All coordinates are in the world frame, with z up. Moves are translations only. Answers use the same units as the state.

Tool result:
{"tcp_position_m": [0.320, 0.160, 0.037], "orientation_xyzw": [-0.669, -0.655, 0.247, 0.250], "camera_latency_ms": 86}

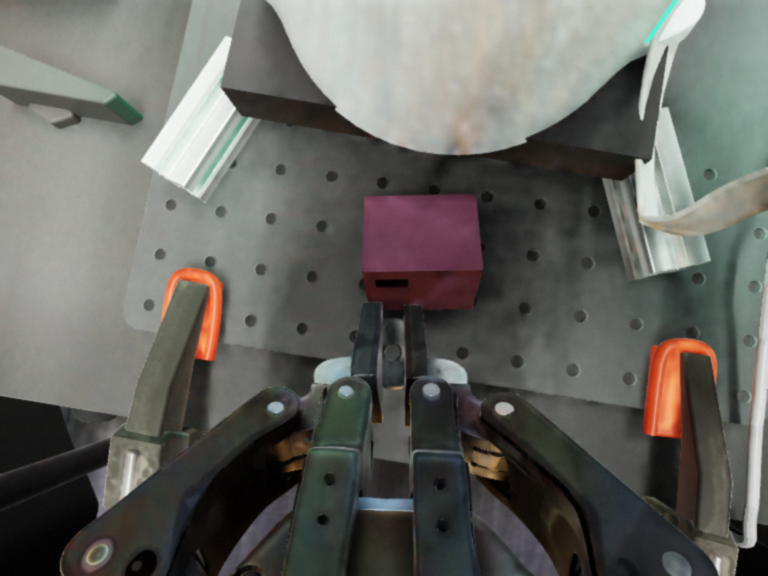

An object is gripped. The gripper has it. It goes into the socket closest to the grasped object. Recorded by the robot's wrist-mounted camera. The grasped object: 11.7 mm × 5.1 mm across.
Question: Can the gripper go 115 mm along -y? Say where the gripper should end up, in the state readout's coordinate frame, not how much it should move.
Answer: [0.320, 0.045, 0.037]
